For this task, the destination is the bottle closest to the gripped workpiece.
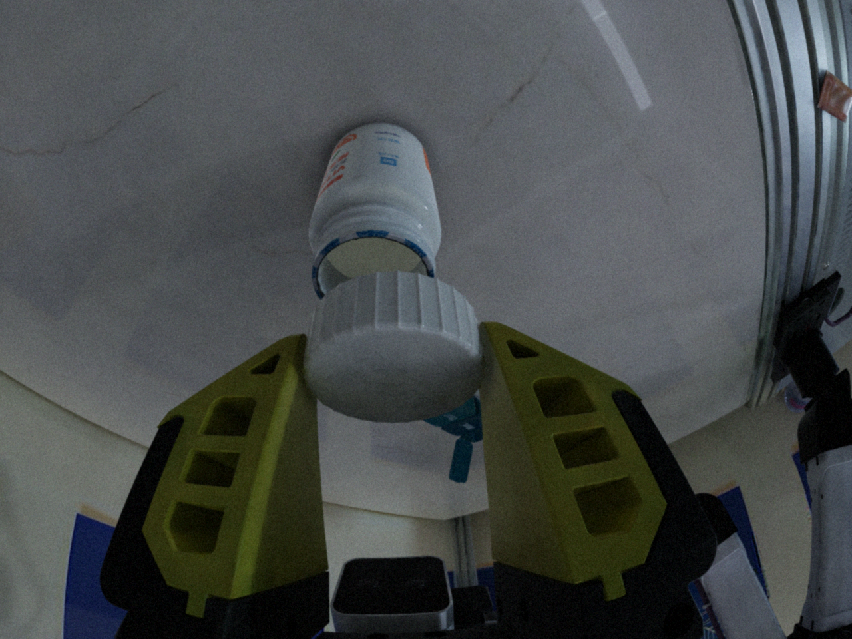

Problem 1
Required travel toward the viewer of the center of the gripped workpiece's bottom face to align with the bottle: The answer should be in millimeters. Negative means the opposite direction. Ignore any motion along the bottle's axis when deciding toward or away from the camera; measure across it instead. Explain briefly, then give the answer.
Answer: Leading end at (393, 333), bottle at (372, 282)
Gap along the axis ≈ 19.1 mm
Pushed straight on, it lands at (392, 280)
Its miss has a component of 2.0 px toward the viewer
Scale that way ≈ 2.55 px/mm
Offset = 2.0 / 2.55 = 0.8 mm
So: -0.8
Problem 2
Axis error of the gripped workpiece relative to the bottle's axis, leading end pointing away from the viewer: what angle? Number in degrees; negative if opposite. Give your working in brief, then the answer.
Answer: If it were straight, the gripped workpiece would be seen about 51° from end-on
It's seen about 51° from end-on
Its back end leans 51 - 51 = 0°
So: 0
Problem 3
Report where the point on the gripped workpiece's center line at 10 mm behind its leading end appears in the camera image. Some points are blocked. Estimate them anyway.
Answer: (394, 366)
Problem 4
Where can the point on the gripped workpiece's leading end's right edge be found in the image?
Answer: (475, 333)
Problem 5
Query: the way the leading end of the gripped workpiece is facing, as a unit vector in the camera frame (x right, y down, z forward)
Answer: [-0.07, -0.75, 0.66]
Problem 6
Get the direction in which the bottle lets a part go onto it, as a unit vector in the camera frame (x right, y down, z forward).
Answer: [-0.08, -0.76, 0.65]
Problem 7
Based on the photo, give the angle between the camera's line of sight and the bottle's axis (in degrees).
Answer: 44
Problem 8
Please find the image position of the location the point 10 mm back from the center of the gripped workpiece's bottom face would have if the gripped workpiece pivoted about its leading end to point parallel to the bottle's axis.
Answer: (394, 366)
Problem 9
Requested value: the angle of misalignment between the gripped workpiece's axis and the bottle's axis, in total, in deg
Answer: 1
